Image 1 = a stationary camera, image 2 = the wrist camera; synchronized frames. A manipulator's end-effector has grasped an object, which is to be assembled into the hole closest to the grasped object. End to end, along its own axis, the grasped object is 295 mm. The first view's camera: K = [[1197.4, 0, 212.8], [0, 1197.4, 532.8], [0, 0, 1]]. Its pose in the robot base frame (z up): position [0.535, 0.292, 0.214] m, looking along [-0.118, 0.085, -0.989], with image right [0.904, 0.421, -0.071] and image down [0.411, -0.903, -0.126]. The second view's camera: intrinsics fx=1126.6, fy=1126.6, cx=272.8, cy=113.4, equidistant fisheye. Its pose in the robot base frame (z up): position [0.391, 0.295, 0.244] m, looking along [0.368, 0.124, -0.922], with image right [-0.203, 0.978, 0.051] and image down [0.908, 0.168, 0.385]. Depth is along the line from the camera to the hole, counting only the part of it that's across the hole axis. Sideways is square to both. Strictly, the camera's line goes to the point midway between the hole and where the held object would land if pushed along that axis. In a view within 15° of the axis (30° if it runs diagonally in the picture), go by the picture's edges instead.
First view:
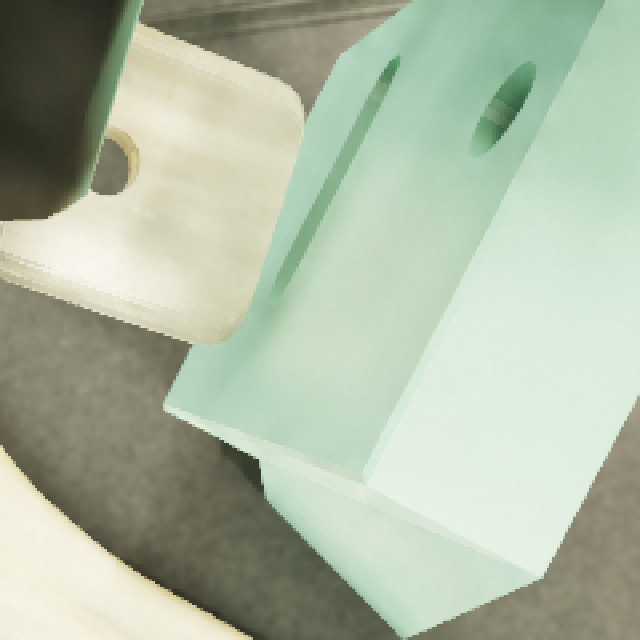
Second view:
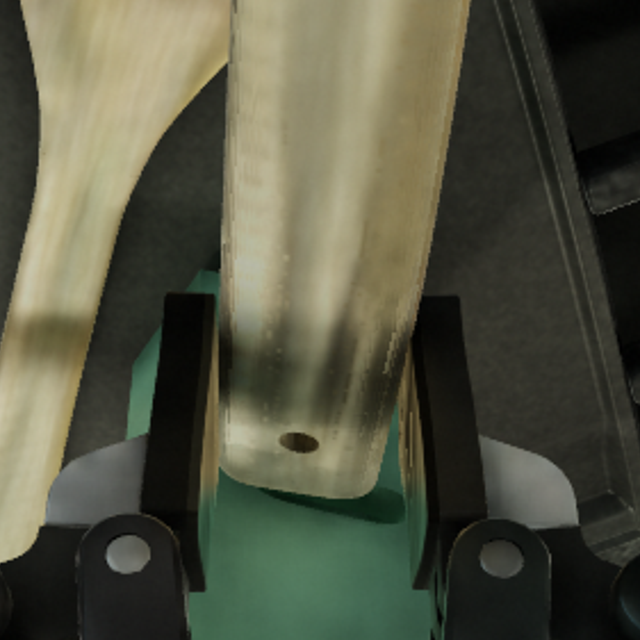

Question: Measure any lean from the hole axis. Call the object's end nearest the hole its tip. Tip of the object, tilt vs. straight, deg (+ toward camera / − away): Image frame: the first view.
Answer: -7°
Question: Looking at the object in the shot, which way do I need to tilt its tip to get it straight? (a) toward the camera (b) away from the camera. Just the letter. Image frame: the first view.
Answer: a
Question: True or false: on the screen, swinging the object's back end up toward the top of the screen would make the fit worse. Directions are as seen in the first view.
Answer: False
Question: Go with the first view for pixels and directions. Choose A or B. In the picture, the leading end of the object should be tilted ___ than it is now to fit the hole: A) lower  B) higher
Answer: A
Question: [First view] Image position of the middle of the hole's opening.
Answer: (333, 180)
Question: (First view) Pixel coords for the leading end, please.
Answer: (269, 226)
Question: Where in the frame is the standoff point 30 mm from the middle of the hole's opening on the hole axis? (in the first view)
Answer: (67, 21)
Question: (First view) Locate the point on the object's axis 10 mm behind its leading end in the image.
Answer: (177, 191)
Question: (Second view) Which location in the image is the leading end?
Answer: (296, 477)
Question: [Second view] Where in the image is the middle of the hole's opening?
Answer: (332, 494)
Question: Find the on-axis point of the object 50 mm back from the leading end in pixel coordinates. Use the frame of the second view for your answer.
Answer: (311, 323)
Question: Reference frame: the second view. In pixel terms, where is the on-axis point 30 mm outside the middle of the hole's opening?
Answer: (381, 407)
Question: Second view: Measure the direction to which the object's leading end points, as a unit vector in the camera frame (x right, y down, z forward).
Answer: [-0.02, 0.68, 0.73]
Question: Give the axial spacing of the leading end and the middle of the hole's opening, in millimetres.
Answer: 3.9 mm
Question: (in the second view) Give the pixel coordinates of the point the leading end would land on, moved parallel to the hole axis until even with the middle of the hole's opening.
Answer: (290, 487)
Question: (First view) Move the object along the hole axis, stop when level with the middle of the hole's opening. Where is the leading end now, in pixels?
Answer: (302, 245)
